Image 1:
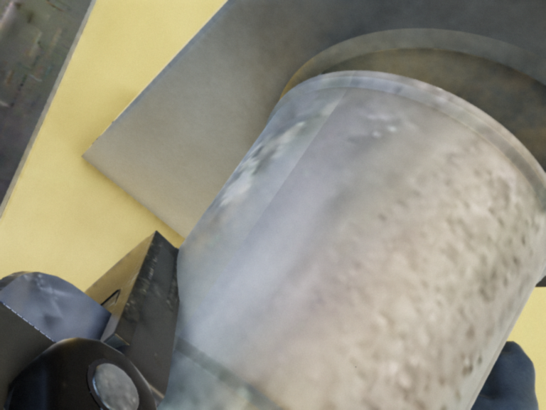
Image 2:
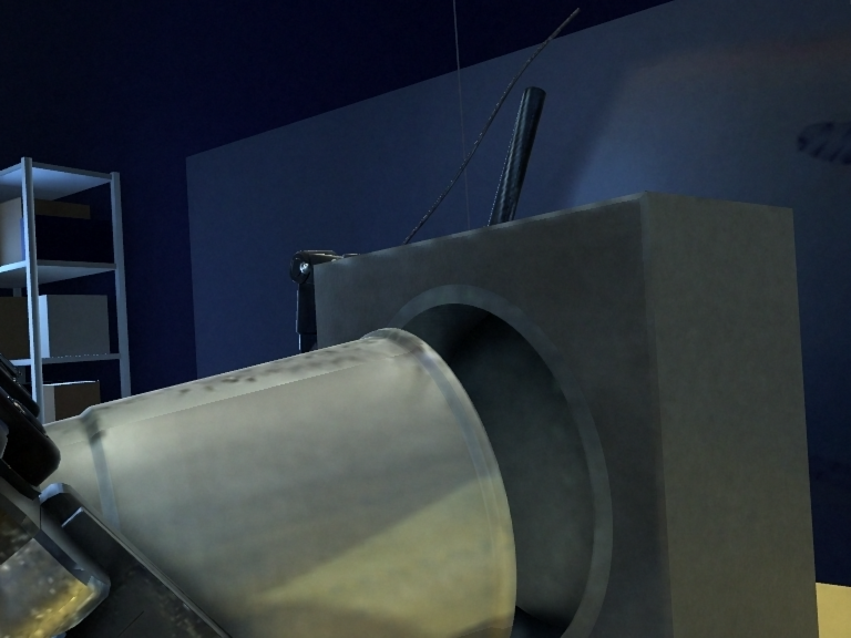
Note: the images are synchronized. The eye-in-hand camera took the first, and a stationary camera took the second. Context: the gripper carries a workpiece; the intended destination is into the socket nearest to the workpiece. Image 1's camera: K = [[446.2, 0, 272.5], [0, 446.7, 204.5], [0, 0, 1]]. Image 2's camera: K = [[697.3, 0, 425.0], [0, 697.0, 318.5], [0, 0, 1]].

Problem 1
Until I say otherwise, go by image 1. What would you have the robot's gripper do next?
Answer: Swing the workpiece's tail end 8 degrees right, pivoting on its leading end. Move the workpiece 4 mm right. Then slide it straight in.

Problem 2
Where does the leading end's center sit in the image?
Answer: (390, 198)

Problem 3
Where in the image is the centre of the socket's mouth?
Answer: (421, 176)

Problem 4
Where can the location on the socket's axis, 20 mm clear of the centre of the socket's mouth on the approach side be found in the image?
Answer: (394, 248)

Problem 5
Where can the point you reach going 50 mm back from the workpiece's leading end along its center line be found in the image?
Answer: (260, 401)

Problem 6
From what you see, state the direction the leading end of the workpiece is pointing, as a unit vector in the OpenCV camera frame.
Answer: [0.56, -0.69, 0.46]

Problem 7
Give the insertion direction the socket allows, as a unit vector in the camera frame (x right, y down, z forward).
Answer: [0.44, -0.76, 0.48]

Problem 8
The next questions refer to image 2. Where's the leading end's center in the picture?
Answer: (412, 500)

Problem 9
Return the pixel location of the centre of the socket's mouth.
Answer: (457, 478)

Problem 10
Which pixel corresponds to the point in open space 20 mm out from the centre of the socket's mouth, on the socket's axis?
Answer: (370, 498)

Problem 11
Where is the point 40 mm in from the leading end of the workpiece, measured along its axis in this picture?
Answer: (197, 560)

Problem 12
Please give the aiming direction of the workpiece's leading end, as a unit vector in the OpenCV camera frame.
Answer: [0.86, -0.12, 0.50]

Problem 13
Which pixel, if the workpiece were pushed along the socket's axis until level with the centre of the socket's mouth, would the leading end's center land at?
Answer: (448, 491)

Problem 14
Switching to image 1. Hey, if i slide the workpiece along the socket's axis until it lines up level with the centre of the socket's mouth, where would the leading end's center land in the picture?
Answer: (402, 170)

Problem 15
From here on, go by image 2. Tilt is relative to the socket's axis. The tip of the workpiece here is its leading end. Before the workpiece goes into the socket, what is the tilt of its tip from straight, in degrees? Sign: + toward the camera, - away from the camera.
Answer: +8°

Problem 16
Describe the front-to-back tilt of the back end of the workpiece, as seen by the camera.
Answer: Leaning away from the camera
